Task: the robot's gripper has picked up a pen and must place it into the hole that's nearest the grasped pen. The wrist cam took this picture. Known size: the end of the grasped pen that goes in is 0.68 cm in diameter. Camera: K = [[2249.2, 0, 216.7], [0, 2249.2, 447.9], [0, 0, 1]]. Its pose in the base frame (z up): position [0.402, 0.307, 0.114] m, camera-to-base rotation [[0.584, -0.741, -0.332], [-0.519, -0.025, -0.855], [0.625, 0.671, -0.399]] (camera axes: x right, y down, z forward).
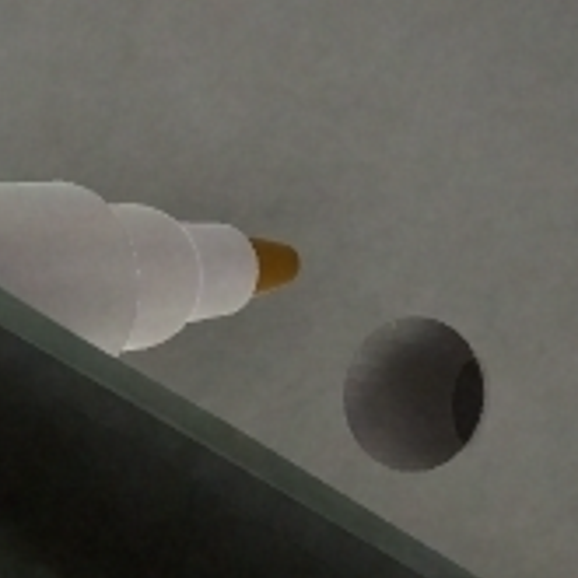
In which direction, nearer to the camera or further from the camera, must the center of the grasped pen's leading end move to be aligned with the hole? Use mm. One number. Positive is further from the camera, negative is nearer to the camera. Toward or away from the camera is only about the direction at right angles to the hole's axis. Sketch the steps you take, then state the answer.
Leading end at [286, 263], hole at [412, 394]
Gap along the axis ≈ 16.8 mm
Pushed straight in, it lands at [430, 291]
Its miss has a component of 2.7 px nearer to the camera
Scale that way ≈ 15.69 px/mm
Offset = 2.7 / 15.69 = 0.2 mm
=> +0.2
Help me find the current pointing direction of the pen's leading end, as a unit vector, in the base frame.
[0.17, -0.99, -0.02]
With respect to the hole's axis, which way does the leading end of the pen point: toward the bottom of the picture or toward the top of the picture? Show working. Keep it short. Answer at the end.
Leading end at [286, 263]
10 mm back along its center line: [163, 274]
If it were straight, that would be at [181, 243]
The difference has a component of 32.4 px toward the bottom of the picture
At about 21.28 px/mm, that's 32.4 / 21.28 = 1.5 mm
Its back end leans asin(1.5 / 10) = 9° that way, so its leading end points toward the top of the picture
=> Up
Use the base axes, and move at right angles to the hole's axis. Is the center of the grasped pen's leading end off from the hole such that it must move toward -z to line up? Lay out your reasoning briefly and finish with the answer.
Move toward the bottom of the picture ≈ 5.9 mm, along [-0.84, 0.00, 0.55]
Move further from the camera ≈ 0.2 mm, along [-0.55, 0.00, -0.84]
z: 5.9 × 0.55 + 0.2 × -0.84 = 3.1 mm
=> No
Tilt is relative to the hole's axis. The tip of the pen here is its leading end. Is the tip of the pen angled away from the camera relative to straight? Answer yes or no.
no
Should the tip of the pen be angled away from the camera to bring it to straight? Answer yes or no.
yes
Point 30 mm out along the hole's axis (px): [122, 364]
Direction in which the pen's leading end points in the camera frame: [0.60, -0.11, 0.79]
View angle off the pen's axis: 35°
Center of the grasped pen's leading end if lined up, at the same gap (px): [265, 379]
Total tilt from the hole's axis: 10°
